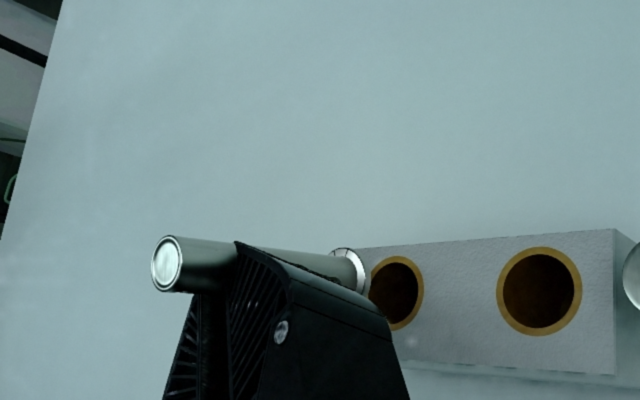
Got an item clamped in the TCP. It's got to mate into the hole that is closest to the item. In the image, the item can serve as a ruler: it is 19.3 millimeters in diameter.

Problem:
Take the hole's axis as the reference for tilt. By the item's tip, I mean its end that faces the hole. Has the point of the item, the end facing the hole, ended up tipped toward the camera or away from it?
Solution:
Away from it

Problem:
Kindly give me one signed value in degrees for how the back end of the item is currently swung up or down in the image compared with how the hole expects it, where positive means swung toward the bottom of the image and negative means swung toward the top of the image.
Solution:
+8°
